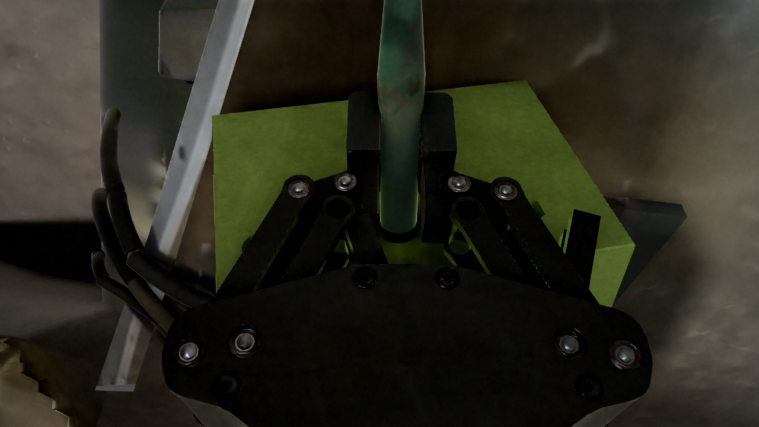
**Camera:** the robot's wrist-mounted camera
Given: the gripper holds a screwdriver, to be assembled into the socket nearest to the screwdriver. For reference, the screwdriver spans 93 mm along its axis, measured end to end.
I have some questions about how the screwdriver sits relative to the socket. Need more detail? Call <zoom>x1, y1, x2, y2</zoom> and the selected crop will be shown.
<zoom>300, 130, 460, 290</zoom>
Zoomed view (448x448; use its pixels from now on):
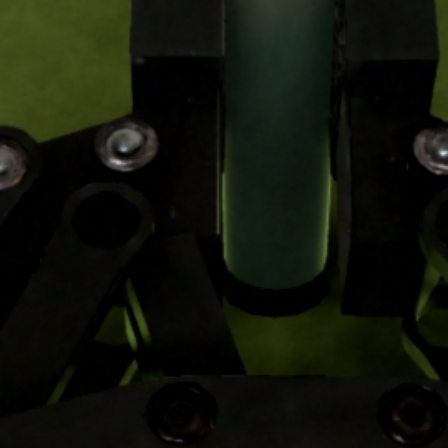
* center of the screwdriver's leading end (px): (274, 264)
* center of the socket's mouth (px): (273, 274)
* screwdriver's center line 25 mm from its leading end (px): (279, 49)
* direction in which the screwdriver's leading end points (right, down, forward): [0.00, 0.78, 0.62]
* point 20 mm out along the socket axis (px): (277, 118)
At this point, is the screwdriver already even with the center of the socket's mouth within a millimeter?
yes
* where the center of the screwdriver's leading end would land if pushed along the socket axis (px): (274, 269)
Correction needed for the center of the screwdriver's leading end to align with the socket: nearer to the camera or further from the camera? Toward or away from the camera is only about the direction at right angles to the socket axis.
nearer
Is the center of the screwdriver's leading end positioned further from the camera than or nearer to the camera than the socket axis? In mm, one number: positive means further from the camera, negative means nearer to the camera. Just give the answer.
0.7
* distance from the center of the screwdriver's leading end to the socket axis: 0.7 mm
